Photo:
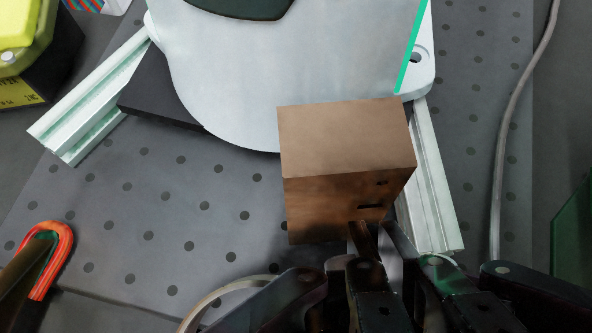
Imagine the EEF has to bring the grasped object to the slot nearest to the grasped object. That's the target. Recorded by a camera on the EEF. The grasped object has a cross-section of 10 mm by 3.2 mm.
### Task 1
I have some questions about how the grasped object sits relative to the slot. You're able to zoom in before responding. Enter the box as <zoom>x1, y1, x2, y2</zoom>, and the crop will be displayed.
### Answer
<zoom>320, 160, 420, 260</zoom>
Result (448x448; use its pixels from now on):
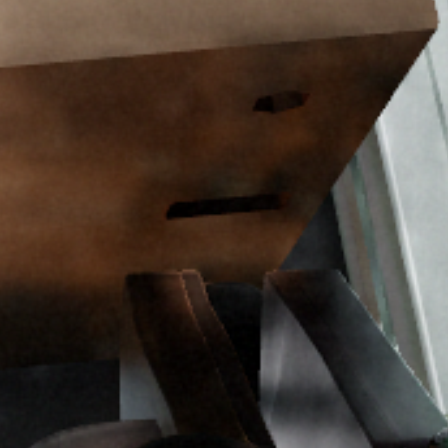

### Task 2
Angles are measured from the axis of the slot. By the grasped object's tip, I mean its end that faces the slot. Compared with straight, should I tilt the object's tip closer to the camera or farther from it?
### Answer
Farther from the camera.

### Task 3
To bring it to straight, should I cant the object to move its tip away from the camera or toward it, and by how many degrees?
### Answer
Tip away from the camera, 15°

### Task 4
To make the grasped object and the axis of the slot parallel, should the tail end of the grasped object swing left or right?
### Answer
Right

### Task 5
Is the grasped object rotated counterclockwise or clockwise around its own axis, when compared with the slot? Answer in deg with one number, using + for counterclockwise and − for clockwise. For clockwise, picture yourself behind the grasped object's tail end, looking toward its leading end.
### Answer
-1

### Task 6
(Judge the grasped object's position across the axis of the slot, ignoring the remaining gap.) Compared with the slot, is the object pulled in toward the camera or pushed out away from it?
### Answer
Pushed out

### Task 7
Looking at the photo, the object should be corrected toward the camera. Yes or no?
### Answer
Yes

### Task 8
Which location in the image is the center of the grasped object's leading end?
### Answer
(223, 281)

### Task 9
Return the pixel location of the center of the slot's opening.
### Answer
(227, 206)

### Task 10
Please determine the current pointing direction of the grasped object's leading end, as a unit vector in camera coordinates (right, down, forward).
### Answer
[0.00, -0.99, 0.15]

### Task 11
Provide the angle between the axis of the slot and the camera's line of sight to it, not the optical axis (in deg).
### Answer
72°

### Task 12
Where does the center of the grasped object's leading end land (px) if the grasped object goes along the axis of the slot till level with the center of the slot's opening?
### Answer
(211, 213)
